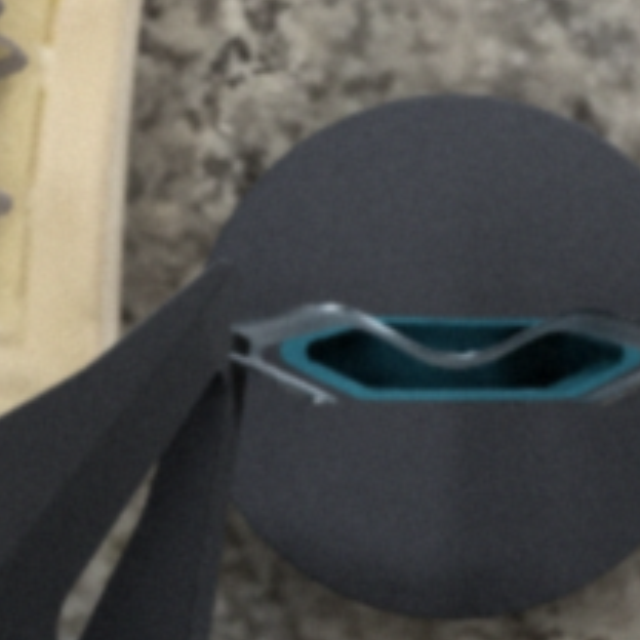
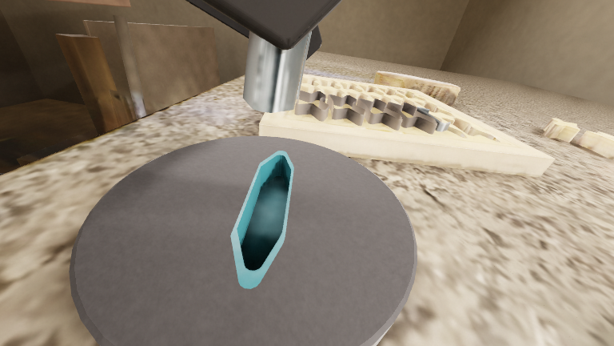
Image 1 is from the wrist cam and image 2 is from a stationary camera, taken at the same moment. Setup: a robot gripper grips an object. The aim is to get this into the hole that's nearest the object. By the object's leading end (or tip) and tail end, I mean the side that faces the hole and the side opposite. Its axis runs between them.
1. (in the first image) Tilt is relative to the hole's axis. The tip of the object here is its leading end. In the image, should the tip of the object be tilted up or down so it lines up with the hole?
up
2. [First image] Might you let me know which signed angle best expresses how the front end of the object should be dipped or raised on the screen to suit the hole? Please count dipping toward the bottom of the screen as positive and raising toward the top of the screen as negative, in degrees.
-5°
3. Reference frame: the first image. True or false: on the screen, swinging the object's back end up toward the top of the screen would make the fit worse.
True
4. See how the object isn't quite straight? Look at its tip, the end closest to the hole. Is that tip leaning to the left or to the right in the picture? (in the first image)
Right
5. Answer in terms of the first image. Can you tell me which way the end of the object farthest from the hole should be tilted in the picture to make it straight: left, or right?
Right
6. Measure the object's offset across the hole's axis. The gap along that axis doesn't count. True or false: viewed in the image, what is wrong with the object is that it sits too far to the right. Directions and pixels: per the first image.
False
